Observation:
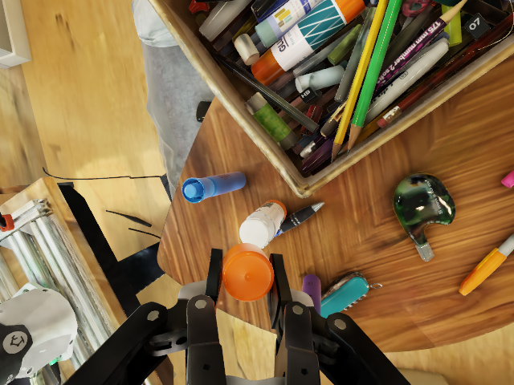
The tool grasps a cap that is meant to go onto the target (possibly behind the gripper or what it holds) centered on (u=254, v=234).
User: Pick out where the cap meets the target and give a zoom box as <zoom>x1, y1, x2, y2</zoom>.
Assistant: <zoom>190, 200, 310, 320</zoom>
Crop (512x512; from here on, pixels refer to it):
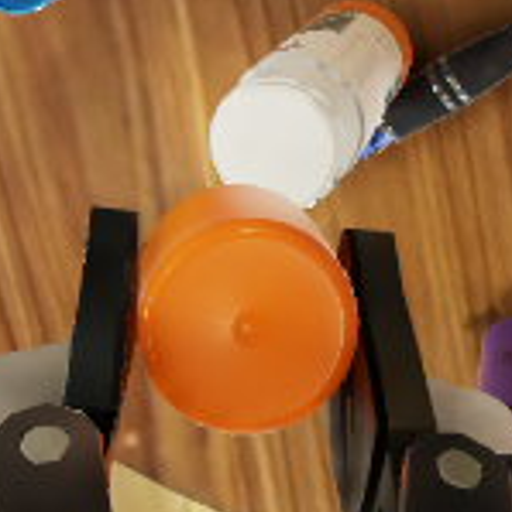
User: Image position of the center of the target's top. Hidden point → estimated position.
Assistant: (272, 149)
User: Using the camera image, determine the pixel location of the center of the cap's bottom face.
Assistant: (235, 277)
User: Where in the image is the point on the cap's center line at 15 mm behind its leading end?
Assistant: (246, 306)
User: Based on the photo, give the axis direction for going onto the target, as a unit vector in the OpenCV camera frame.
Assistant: [0.20, -0.11, 0.97]
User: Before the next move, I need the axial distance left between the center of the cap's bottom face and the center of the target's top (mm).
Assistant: 37
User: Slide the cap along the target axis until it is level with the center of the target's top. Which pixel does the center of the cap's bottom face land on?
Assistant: (287, 198)
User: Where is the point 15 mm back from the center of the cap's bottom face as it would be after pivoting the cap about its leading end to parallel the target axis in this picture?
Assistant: (208, 319)
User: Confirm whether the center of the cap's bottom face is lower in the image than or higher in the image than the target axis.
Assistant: Lower
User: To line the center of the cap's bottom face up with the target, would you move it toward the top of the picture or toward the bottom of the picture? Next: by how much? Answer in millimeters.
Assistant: 9 mm up
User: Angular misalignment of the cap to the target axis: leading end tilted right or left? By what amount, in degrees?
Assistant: 19° left
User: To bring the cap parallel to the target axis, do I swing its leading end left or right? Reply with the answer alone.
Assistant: Right
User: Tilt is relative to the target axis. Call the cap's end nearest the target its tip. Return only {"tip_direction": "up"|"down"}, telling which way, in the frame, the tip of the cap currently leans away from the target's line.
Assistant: {"tip_direction": "down"}
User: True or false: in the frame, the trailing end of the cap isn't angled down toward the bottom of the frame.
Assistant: True
